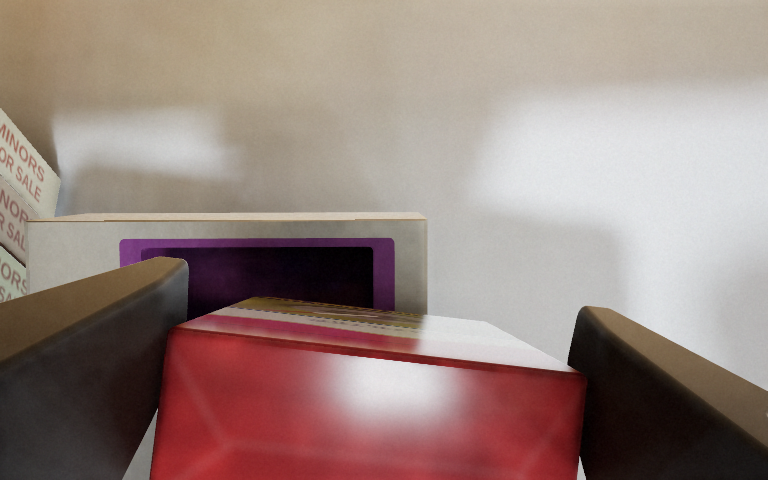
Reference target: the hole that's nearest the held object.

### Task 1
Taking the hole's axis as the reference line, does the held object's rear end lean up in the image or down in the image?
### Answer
Up
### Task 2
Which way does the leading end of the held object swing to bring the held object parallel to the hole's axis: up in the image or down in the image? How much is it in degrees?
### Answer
5° up
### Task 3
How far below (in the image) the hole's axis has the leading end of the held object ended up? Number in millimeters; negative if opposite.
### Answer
13.2
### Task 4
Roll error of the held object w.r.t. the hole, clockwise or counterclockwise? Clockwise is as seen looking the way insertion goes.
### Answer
Clockwise
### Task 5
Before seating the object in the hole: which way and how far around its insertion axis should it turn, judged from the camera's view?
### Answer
counterclockwise 7°
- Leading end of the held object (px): (366, 355)
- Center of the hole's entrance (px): (257, 295)
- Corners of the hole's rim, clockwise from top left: (140, 247), (373, 246), (373, 341), (143, 343)
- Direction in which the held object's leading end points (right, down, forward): [-0.02, 0.02, 1.00]
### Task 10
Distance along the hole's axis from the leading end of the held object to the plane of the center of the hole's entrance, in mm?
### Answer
Unclear from nearly end-on: about 0 to 22 mm. A look from the side would settle it.
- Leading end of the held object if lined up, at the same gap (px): (252, 300)
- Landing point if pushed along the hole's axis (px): (367, 348)
